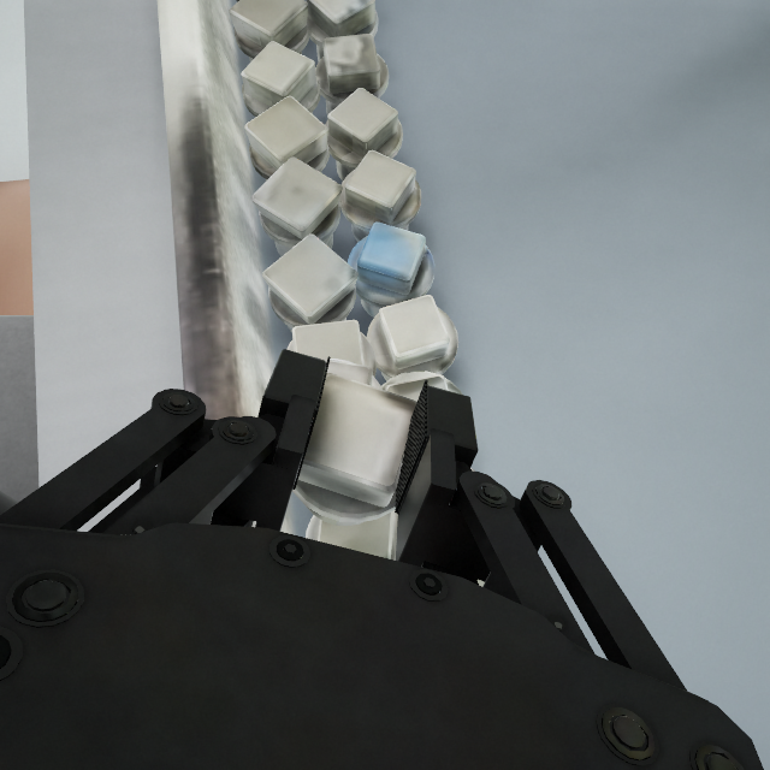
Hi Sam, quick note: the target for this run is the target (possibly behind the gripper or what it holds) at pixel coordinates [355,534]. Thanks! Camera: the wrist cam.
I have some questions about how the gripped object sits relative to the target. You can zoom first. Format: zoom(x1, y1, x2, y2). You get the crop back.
zoom(220, 370, 440, 590)
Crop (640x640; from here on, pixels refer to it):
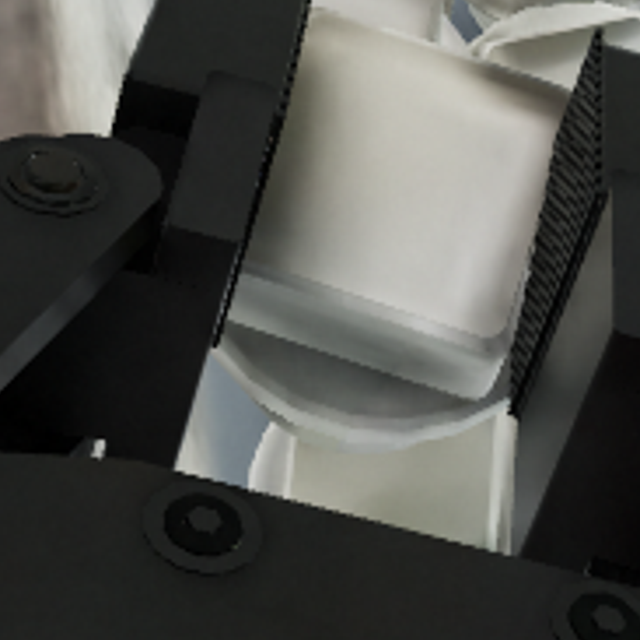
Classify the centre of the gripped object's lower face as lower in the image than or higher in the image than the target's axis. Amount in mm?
4.8 mm higher
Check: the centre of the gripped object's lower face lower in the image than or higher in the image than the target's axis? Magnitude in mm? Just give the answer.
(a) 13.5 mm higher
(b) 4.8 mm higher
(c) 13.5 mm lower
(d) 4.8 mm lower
b
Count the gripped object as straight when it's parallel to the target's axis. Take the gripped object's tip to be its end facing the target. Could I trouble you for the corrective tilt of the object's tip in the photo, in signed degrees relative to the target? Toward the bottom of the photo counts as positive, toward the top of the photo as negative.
-5°
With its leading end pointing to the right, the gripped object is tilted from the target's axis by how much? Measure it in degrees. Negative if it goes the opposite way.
-7
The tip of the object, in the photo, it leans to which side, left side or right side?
left
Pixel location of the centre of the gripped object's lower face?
[358, 329]
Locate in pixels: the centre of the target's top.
[393, 479]
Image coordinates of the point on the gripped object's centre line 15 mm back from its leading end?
[380, 252]
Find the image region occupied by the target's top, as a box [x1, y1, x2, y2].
[275, 365, 507, 596]
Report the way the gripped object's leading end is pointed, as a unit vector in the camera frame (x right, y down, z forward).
[-0.15, 0.47, 0.87]
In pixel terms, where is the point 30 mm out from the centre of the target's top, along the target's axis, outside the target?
[388, 392]
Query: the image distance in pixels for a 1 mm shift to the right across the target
11.7
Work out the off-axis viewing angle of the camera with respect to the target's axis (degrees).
12
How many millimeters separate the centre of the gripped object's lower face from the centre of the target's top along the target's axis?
Hard to tell when looking along the axis: probably 24 to 44 mm. A look from the side would settle it.
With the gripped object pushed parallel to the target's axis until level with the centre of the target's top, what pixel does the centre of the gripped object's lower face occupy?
[367, 422]
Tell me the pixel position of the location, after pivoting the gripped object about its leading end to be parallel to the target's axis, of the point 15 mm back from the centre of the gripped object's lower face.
[351, 268]
